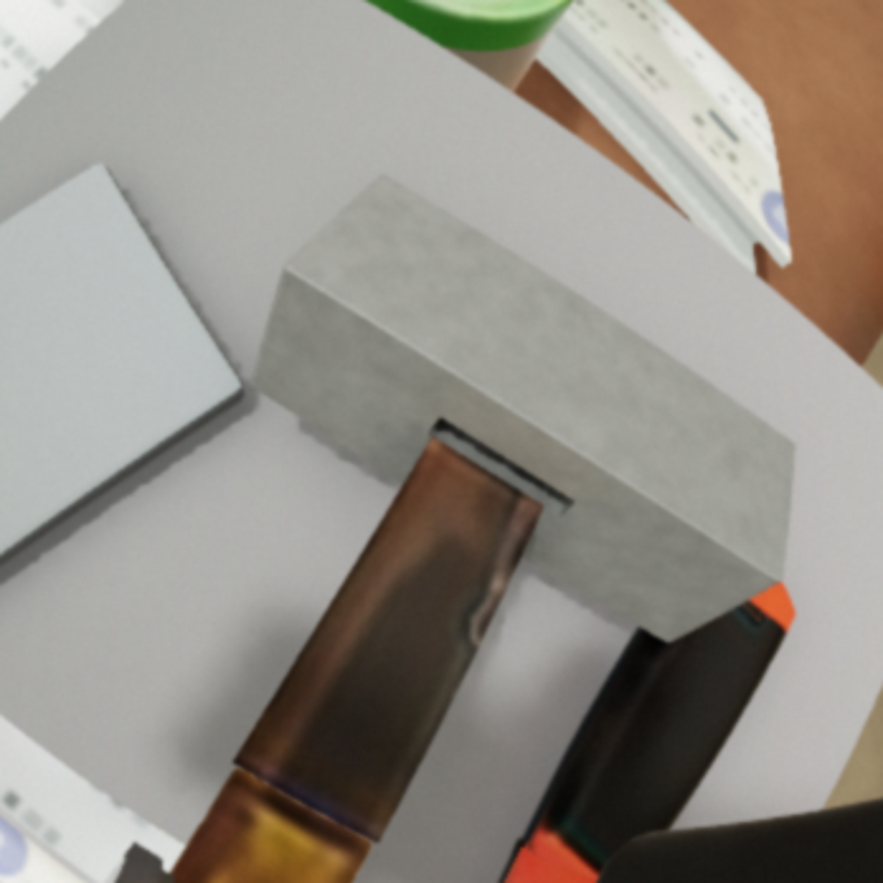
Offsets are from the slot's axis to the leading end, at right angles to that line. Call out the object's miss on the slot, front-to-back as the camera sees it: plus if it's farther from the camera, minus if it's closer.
+2 mm

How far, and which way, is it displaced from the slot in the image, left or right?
2 mm left

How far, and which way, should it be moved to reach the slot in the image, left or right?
2 mm right

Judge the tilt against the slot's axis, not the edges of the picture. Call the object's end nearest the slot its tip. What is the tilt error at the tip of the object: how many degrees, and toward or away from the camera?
5° toward the camera
